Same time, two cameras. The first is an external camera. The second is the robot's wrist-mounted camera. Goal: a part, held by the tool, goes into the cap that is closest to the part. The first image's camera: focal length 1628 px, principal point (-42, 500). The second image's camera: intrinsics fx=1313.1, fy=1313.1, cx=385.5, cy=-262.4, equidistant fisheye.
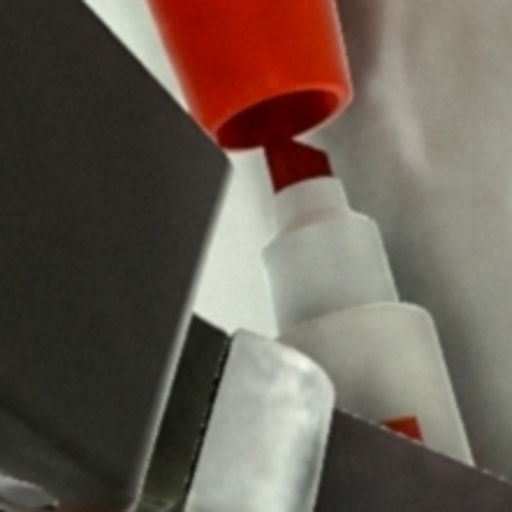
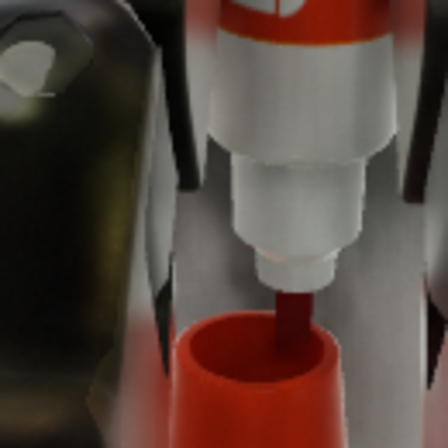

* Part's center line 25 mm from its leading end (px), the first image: (346, 384)
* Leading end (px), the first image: (283, 139)

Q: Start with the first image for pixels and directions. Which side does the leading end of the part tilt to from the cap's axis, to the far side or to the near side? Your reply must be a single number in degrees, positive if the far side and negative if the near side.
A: +1
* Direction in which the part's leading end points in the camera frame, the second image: [-0.05, 0.99, 0.11]
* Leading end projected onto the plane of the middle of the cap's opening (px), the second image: (293, 337)
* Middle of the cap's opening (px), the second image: (257, 347)
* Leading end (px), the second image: (293, 331)

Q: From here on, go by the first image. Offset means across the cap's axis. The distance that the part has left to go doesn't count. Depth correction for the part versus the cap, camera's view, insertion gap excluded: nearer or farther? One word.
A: nearer

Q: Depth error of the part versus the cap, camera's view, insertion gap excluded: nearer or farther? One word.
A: farther
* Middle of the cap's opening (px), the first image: (276, 120)
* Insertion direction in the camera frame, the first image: [-0.23, -0.95, 0.19]
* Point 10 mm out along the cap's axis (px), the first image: (304, 217)
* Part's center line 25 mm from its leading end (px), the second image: (301, 80)
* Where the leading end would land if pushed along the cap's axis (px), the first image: (281, 133)
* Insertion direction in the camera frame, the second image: [-0.04, 1.00, 0.08]
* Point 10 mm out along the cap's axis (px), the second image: (258, 250)
